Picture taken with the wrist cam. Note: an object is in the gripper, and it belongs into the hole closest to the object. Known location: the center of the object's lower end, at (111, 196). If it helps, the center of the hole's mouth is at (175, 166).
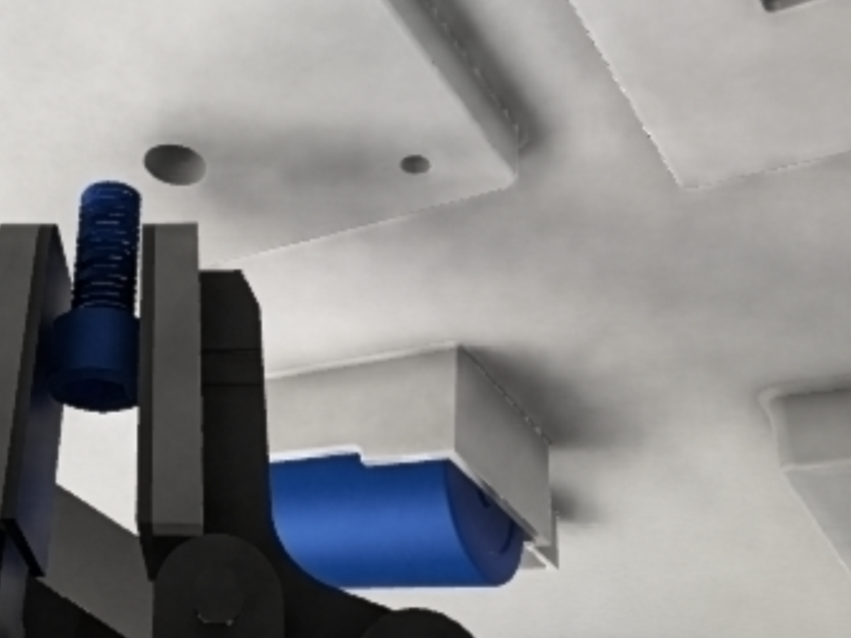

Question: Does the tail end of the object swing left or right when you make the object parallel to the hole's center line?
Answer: left
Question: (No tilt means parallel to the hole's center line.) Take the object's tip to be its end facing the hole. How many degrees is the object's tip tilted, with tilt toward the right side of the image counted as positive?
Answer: -9.2°
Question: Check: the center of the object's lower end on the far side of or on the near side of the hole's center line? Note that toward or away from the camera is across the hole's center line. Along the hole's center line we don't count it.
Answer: near side
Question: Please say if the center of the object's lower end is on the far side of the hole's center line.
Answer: no
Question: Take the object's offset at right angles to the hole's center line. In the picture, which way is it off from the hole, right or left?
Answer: left
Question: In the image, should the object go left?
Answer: No
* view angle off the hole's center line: 51.8 deg
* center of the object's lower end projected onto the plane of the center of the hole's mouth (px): (125, 144)
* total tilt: 9.2 deg
